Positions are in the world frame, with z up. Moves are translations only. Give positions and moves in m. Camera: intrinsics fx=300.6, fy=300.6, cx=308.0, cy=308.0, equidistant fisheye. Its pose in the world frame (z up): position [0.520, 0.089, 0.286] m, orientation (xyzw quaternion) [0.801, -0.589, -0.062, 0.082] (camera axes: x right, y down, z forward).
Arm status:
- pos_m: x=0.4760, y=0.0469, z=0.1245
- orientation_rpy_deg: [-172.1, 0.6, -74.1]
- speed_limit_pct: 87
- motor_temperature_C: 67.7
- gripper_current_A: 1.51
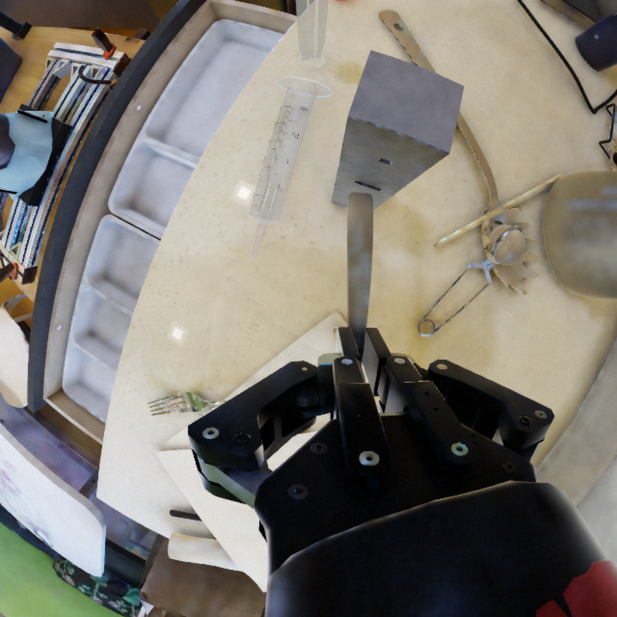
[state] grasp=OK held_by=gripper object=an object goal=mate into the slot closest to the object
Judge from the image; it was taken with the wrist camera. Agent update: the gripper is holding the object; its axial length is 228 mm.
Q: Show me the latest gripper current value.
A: 1.51 A
